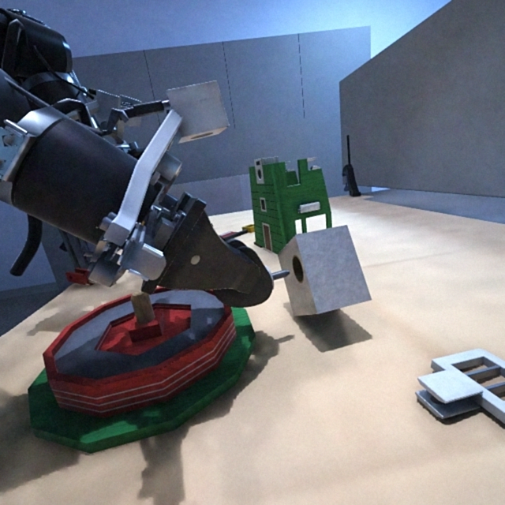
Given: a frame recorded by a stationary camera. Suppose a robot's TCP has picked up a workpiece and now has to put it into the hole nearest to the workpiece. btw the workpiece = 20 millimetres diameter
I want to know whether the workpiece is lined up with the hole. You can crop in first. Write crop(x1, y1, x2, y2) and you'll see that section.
crop(230, 210, 330, 310)
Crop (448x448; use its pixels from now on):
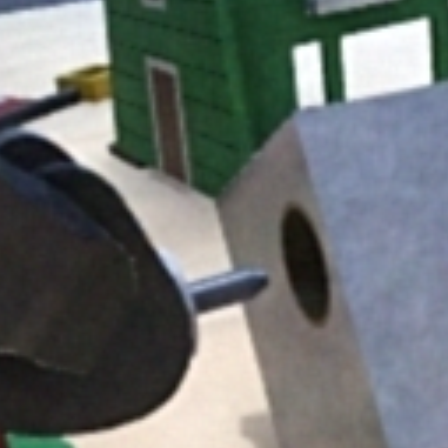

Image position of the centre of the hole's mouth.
(304, 264)

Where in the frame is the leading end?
(266, 278)

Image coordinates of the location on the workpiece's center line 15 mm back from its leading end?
(189, 300)

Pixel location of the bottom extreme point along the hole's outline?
(318, 322)

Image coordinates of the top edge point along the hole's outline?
(291, 208)

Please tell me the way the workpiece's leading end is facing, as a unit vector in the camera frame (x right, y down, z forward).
[0.94, -0.24, 0.25]

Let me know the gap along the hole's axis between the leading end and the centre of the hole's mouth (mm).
8.2 mm

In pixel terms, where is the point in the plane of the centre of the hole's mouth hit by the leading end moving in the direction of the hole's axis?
(309, 268)

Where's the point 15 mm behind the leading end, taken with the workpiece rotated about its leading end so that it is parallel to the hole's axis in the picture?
(186, 296)

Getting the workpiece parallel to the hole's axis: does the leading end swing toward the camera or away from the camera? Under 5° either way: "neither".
neither

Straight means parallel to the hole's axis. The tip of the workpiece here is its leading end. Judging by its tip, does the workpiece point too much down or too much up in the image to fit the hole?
up

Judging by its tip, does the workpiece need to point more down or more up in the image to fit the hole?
down
